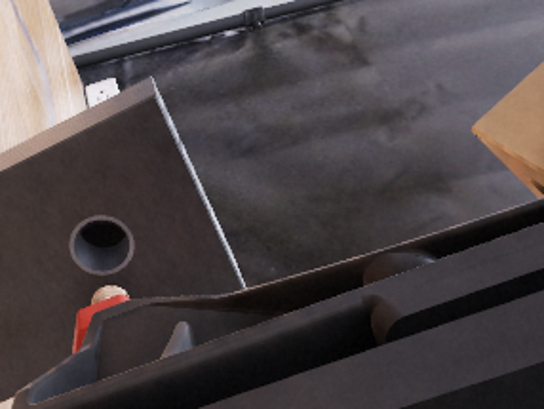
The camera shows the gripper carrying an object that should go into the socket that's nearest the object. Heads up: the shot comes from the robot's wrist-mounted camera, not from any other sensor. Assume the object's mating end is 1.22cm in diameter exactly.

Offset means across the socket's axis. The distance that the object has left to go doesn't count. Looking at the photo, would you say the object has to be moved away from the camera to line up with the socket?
No

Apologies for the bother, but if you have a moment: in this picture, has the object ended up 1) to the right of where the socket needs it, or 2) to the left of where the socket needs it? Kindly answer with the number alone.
1

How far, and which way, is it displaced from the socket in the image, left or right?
3.6 mm right

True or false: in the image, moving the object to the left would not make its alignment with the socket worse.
True
